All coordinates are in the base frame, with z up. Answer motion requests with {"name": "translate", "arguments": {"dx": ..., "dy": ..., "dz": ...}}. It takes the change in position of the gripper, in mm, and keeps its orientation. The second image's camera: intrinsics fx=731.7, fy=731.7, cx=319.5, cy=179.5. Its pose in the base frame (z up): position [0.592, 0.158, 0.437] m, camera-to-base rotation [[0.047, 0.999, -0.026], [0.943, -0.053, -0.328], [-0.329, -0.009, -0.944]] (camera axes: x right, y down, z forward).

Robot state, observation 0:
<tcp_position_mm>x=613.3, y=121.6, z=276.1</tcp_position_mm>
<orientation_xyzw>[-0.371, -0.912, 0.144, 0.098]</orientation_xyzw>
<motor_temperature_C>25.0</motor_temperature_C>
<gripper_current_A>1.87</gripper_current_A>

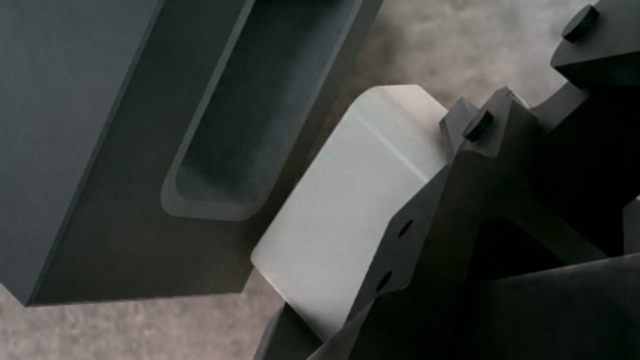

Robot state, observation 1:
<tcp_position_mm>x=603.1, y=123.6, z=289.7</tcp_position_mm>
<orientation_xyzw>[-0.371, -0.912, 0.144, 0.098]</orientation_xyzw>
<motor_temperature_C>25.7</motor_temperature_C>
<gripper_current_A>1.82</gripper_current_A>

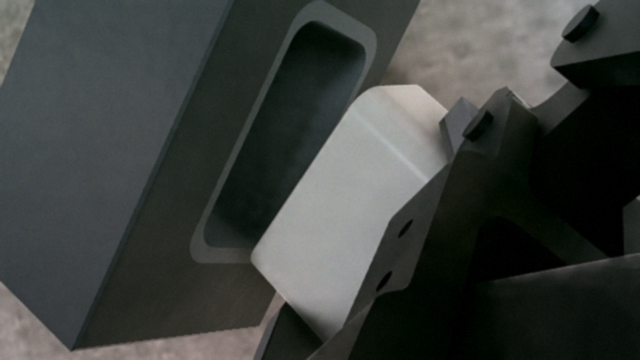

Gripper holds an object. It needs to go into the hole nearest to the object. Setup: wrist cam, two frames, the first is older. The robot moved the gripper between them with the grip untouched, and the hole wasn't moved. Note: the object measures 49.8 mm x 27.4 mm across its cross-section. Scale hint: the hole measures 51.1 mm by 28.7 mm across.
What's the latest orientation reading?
[-0.371, -0.912, 0.144, 0.098]
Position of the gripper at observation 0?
x=613.3, y=121.6, z=276.1
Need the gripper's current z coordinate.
289.7 mm
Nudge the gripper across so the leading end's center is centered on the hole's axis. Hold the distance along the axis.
{"name": "translate", "arguments": {"dx": -2.8, "dy": -0.7, "dz": 8.8}}
